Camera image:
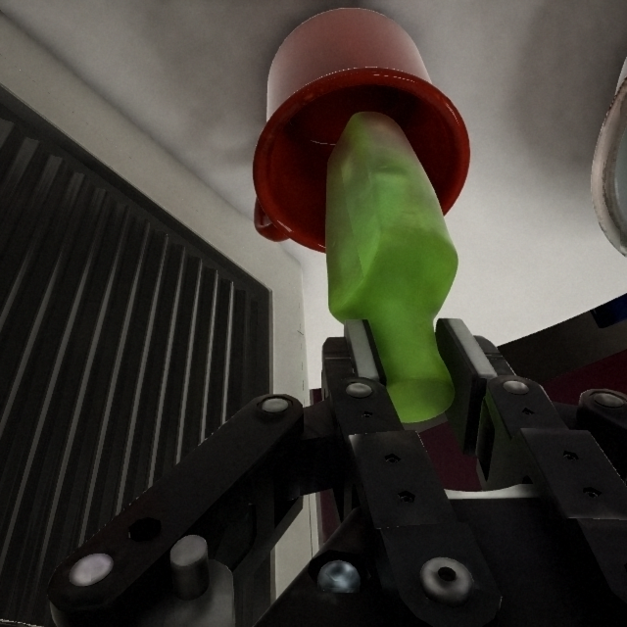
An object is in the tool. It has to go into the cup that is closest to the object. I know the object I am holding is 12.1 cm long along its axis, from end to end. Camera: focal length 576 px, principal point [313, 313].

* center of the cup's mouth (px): [361, 177]
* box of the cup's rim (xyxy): [263, 82, 459, 251]
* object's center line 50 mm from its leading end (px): [380, 227]
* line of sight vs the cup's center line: 36°
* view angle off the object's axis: 32°
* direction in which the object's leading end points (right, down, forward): [-0.05, -0.73, 0.68]
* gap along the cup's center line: 2.3 mm
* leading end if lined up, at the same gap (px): [362, 180]
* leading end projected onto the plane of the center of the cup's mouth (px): [363, 144]
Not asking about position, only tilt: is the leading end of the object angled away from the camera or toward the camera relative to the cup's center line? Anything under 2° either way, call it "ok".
ok
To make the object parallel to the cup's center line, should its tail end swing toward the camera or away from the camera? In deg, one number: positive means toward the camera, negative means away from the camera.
-1
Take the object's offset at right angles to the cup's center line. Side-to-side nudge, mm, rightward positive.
-3.3 mm
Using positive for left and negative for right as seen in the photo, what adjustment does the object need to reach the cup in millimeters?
+3.3 mm
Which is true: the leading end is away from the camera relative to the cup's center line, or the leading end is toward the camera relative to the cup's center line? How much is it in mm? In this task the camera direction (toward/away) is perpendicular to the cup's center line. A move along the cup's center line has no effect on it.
toward, 15.4 mm
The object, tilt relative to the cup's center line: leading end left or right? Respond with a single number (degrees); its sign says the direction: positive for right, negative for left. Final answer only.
0
